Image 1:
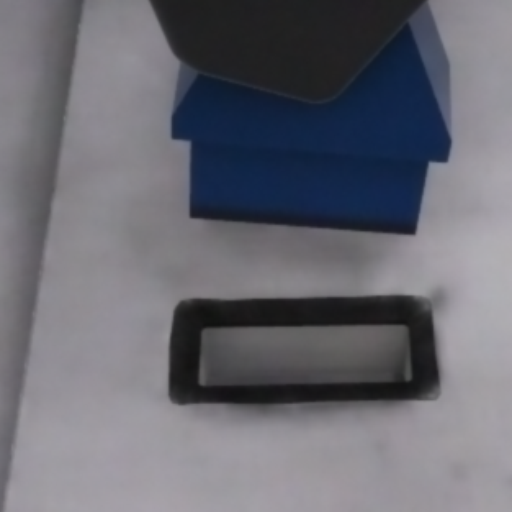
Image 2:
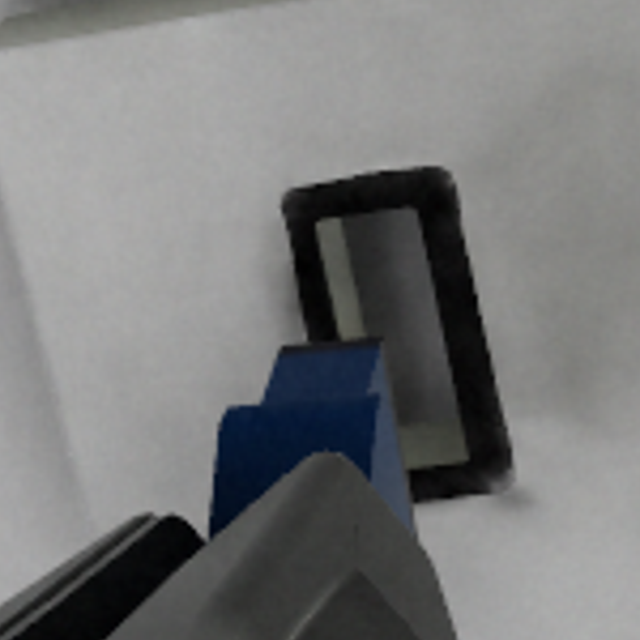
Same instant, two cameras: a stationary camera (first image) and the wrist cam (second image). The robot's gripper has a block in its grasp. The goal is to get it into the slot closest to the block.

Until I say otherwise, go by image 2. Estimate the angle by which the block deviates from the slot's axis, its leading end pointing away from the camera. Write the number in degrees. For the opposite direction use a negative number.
-3.3
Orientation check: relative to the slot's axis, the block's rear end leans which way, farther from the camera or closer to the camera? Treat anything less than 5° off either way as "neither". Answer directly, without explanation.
neither
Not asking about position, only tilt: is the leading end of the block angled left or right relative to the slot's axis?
Left
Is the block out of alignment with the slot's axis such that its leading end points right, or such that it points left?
Left
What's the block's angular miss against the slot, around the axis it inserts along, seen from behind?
2.8 degrees clockwise
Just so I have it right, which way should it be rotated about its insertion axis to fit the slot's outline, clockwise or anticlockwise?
Anticlockwise
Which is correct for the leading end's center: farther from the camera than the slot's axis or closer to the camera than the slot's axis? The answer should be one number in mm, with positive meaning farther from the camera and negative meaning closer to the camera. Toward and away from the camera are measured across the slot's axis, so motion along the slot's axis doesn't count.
-0.3
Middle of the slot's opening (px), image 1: (306, 352)
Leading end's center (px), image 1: (306, 198)
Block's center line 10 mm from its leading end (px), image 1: (314, 110)
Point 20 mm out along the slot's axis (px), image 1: (306, 205)
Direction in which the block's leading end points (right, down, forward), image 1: [-0.20, 0.67, 0.71]
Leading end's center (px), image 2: (355, 472)
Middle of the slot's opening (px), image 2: (392, 345)
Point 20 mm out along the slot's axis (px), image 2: (348, 471)
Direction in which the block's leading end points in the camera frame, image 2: [0.16, -0.47, 0.87]
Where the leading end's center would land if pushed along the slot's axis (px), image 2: (399, 343)
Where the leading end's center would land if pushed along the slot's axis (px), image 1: (306, 347)
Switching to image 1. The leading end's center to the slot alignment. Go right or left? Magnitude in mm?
0.0 mm
